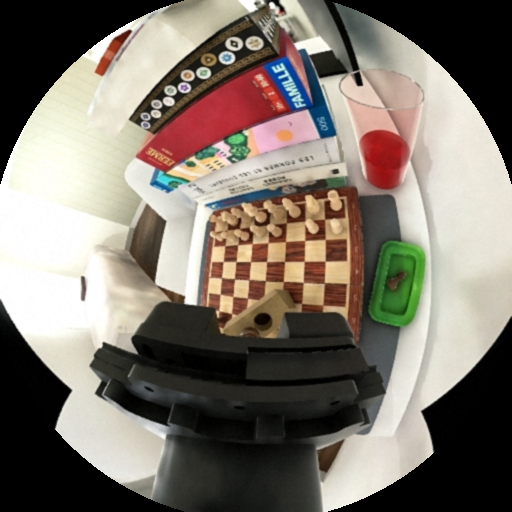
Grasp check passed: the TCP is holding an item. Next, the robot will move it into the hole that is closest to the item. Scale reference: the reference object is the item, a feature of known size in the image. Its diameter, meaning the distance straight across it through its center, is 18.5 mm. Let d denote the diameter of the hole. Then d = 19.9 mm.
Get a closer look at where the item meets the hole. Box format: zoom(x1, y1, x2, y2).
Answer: zoom(200, 270, 300, 370)
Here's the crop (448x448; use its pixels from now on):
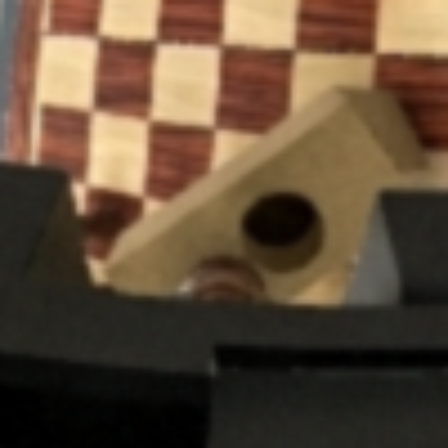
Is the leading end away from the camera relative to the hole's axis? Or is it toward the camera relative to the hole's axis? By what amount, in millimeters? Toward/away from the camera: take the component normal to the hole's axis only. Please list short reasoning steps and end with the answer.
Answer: Leading end at [223, 293], hole at [282, 233]
Gap along the axis ≈ 12.3 mm
Pushed straight in, it lands at [223, 276]
Its miss has a component of 37.8 px away from the camera
Scale that way ≈ 4.02 px/mm
Offset = 37.8 / 4.02 = 9.4 mm
Answer: 9.4 mm away
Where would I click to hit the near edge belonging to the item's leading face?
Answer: [219, 253]
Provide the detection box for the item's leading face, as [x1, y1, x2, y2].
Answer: [181, 253, 265, 331]
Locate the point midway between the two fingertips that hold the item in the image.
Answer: [219, 309]
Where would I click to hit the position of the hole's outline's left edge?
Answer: [239, 237]
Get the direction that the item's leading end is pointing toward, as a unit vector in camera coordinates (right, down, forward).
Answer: [-0.01, 0.11, 0.99]
